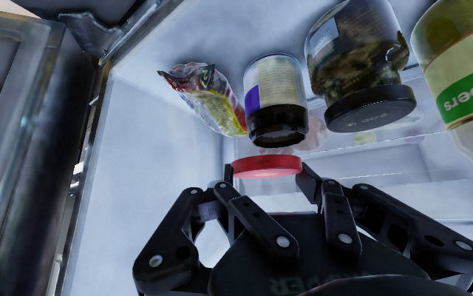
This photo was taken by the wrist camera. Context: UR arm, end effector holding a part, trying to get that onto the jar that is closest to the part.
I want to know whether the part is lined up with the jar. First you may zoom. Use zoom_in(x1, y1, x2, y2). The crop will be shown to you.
zoom_in(170, 70, 320, 220)
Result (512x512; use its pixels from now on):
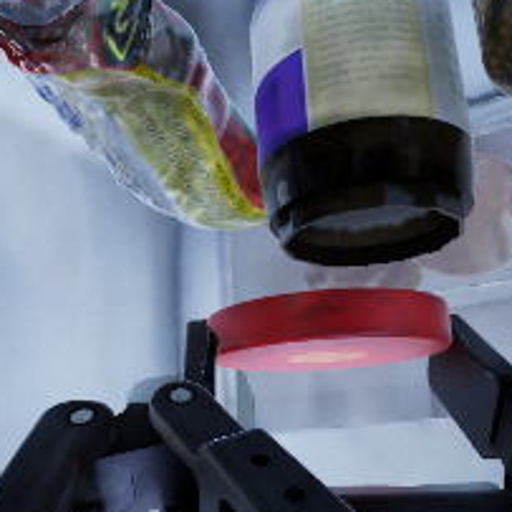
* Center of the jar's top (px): (370, 241)
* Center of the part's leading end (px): (323, 316)
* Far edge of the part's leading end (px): (329, 335)
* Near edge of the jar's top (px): (371, 207)
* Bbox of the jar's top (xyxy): [281, 206, 465, 267]
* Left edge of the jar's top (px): (280, 250)
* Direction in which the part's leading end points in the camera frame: [-0.04, -0.96, 0.28]
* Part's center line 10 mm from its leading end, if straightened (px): (326, 353)
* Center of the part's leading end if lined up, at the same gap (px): (380, 328)
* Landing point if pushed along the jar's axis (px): (314, 219)
